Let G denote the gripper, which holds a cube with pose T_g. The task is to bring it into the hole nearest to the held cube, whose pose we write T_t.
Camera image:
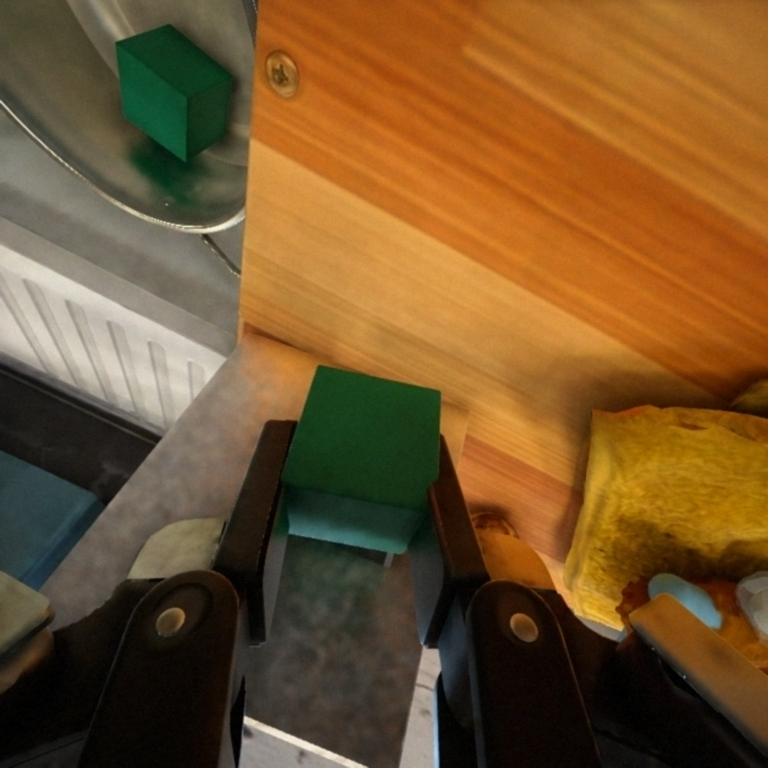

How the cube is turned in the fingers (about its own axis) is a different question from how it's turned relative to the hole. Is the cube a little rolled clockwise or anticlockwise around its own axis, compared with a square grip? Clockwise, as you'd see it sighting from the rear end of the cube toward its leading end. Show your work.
Across its leading end, its midline runs from [299, 476] to [408, 497]
Square in the fingers, that would run from [298, 482] to [408, 491]
So it's rolled about 7° clockwise
So: clockwise
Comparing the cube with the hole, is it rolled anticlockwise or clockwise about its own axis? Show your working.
Across its leading end, its midline runs from [299, 476] to [408, 497]
Matched to the hole, that would run from [302, 467] to [406, 506]
So it's rolled about 10° anticlockwise
So: anticlockwise
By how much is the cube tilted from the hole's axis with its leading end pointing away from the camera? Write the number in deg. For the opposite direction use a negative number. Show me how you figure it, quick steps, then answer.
Leading end at [354, 487]
20 mm back along its center line: [364, 451]
If it were straight, that would be at [363, 452]
The difference has a component of 1.2 px further from the camera
At about 4.04 px/mm, that's 1.2 / 4.04 = 0.3 mm
Its rear end leans asin(0.3 / 20) = 1° that way, so its leading end points nearer to the camera
So: -1
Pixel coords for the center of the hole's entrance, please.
[353, 491]
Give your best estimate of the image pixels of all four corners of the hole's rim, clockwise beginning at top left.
[323, 428], [419, 463], [389, 568], [276, 524]
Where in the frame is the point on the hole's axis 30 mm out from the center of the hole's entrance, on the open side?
[368, 437]
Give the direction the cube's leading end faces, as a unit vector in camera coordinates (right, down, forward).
[-0.18, 0.61, 0.77]
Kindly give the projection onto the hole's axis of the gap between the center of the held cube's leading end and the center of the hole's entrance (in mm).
4.8
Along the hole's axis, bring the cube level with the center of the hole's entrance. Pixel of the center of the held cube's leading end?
[352, 493]
